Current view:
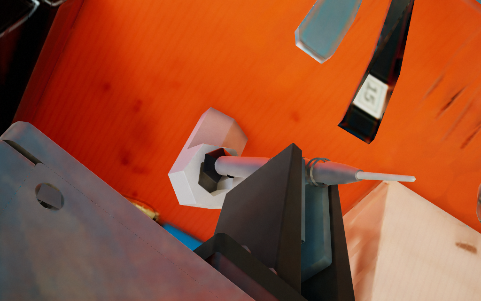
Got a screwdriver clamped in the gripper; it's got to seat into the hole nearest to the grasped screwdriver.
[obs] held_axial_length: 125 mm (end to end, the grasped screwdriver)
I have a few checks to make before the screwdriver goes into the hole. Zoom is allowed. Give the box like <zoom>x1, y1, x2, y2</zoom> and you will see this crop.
<zoom>180, 100, 280, 200</zoom>
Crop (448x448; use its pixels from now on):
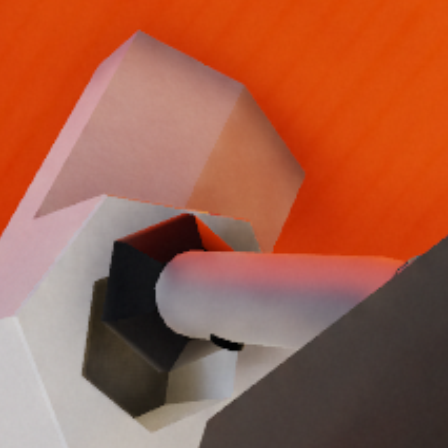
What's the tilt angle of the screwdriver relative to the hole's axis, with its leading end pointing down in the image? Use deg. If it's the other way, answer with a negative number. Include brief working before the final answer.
Leading end at [168, 292]
30 mm back along its center line: [298, 301]
If it were straight, that would be at [286, 264]
The difference has a component of 38.6 px down in the image
At about 11.64 px/mm, that's 38.6 / 11.64 = 3.3 mm
Its tail end leans asin(3.3 / 30) = 6° that way, so its leading end points up in the image
So: -6
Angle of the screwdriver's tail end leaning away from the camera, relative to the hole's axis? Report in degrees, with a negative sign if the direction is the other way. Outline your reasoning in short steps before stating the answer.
Leading end at [168, 292]
30 mm back along its center line: [298, 301]
If it were straight, that would be at [286, 264]
The difference has a component of 5.1 px away from the camera
At about 10.66 px/mm, that's 5.1 / 10.66 = 0.5 mm
Its tail end leans asin(0.5 / 30) = 1° that way, so its leading end points toward the camera
So: +1
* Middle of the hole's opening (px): [163, 339]
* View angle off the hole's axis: 20 deg
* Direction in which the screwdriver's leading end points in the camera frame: [-0.41, 0.00, 0.91]
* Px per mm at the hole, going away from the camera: 9.6
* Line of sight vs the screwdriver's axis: 22 deg
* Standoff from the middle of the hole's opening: 2.5 mm
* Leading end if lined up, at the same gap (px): [172, 338]
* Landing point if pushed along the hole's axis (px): [159, 294]
